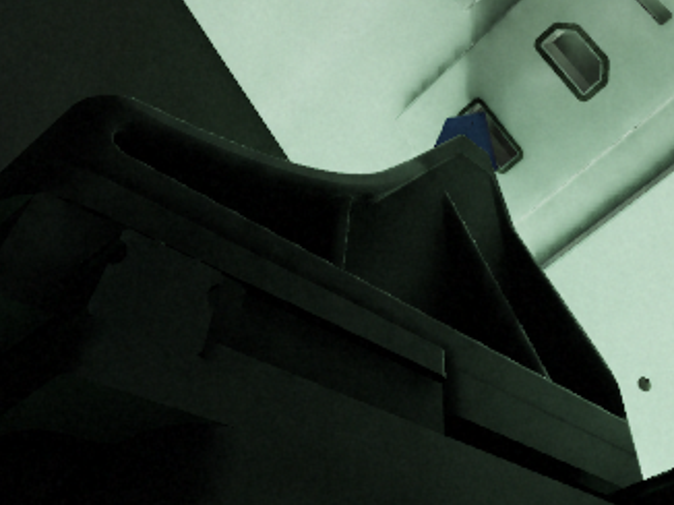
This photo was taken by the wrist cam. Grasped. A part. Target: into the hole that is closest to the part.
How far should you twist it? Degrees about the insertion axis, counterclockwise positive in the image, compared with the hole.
+30.0
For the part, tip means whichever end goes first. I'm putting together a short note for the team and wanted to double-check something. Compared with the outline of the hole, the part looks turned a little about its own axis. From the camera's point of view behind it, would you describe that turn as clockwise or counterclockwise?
Clockwise
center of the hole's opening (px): [489, 135]
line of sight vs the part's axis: 25.4°
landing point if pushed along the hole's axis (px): [482, 140]
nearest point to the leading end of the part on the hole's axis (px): [487, 136]
